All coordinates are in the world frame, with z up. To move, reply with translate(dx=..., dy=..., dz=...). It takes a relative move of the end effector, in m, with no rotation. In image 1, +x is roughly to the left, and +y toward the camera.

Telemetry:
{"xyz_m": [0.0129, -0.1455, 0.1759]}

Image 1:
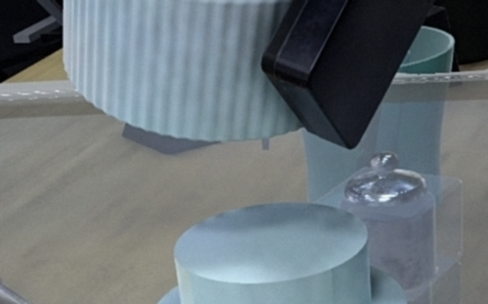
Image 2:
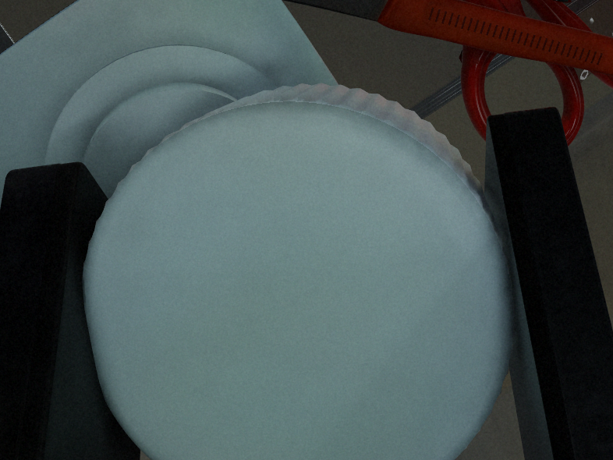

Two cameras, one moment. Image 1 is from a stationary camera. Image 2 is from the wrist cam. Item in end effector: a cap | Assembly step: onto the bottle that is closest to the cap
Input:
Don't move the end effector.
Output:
translate(dx=0.0000, dy=0.0000, dz=0.0000)
